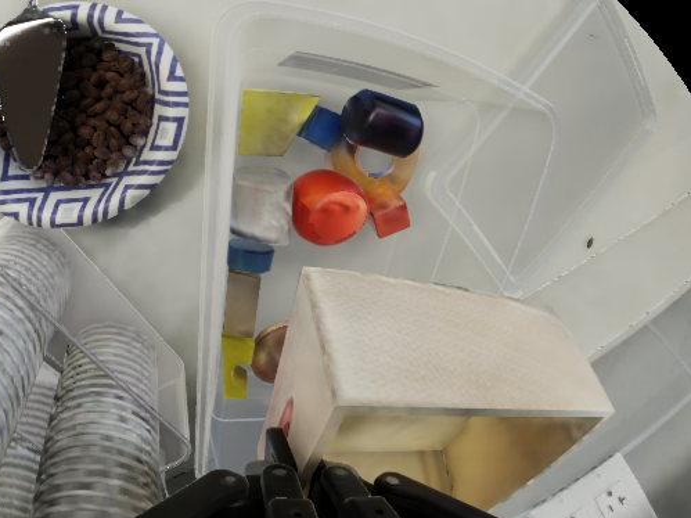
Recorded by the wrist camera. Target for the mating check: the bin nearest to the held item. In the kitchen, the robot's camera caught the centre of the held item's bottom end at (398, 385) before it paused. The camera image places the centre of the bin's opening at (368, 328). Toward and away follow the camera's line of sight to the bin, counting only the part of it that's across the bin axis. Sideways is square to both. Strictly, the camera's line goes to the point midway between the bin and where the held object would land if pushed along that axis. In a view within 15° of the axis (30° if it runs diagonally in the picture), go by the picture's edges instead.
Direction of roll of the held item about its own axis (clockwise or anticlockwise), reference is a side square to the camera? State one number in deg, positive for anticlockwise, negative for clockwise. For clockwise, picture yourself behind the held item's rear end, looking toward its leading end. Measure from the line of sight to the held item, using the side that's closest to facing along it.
-35
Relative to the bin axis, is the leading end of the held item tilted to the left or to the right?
right
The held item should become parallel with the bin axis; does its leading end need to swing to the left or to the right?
left
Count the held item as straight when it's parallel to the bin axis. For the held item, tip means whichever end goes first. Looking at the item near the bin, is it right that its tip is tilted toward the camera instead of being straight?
Yes
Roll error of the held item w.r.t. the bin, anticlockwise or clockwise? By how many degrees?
anticlockwise, 1°
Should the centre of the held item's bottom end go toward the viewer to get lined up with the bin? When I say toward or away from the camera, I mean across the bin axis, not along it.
no
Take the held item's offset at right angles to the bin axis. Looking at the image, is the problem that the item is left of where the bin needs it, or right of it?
It's left of it.
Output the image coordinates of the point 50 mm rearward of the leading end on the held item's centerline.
(424, 473)
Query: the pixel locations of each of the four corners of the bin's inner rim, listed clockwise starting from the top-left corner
(234, 12), (558, 120), (399, 467), (204, 483)
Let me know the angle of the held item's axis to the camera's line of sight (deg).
56°
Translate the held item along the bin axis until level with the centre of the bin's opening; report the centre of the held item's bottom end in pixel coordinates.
(364, 327)
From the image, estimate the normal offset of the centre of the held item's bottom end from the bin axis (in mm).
2.8 mm
